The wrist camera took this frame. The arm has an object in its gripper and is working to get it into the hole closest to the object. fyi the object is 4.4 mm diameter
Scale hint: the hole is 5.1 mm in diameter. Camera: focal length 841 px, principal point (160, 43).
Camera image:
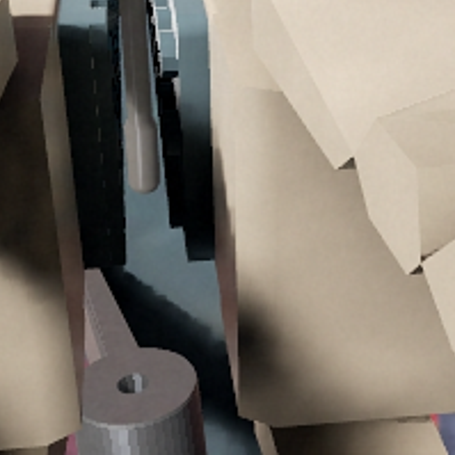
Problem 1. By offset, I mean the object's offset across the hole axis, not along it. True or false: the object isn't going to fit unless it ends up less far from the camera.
False
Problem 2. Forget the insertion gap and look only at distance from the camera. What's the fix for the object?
Move it away from the camera.
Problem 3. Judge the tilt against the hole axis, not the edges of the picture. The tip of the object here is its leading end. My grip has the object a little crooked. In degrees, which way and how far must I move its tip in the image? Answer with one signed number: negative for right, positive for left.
-3.1°
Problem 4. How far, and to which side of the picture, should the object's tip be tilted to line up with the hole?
3.1° to the right
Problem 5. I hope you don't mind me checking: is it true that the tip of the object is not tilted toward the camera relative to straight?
Yes
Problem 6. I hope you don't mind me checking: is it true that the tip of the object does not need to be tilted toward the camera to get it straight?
No
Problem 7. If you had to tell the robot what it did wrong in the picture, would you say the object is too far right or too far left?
I'd say it's too far right.
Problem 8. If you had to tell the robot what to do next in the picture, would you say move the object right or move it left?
I'd say move it left.
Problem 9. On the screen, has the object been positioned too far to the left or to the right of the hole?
It has been positioned too far to the right.
